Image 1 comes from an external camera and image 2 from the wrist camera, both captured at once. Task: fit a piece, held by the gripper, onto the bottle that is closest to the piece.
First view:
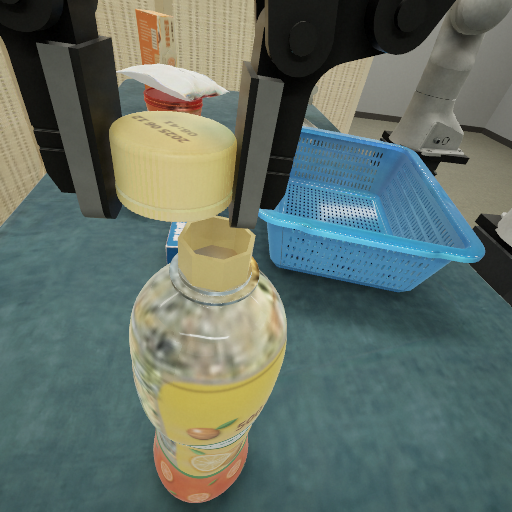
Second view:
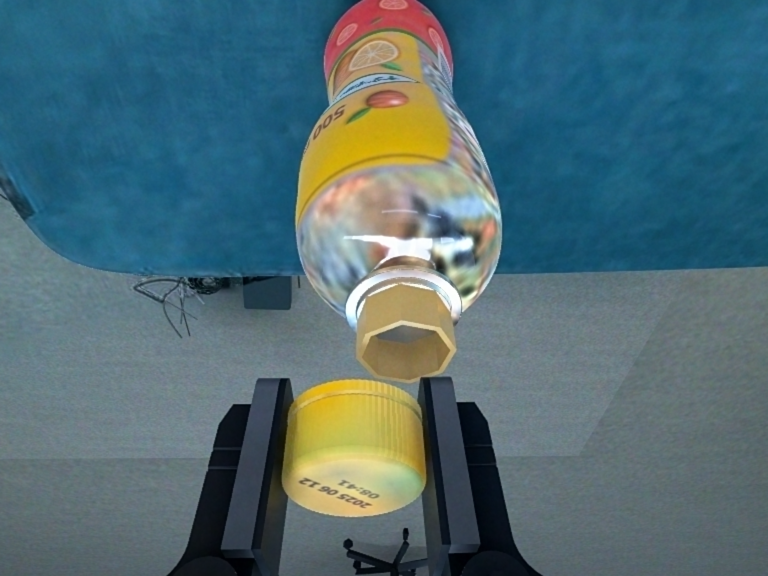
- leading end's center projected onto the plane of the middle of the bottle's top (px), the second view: [357, 359]
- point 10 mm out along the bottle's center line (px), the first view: [220, 210]
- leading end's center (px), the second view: [355, 418]
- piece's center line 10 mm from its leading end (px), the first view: [176, 156]
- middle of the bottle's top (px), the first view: [218, 236]
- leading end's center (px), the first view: [177, 191]
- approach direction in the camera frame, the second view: [-0.01, -0.69, 0.72]
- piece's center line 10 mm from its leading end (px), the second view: [354, 458]
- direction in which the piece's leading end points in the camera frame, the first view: [-0.15, 0.75, 0.64]
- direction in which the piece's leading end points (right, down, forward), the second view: [-0.03, -0.69, 0.72]
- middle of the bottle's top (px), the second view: [406, 354]
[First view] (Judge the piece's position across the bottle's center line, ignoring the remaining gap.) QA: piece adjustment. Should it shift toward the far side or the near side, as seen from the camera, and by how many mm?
Far side, 2.0 mm
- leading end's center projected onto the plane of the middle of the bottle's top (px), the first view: [178, 239]
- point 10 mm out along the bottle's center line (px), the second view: [407, 387]
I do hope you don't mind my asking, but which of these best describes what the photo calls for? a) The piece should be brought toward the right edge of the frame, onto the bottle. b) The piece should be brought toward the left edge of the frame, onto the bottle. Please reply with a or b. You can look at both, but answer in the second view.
a
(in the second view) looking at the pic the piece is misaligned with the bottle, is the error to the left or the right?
to the left
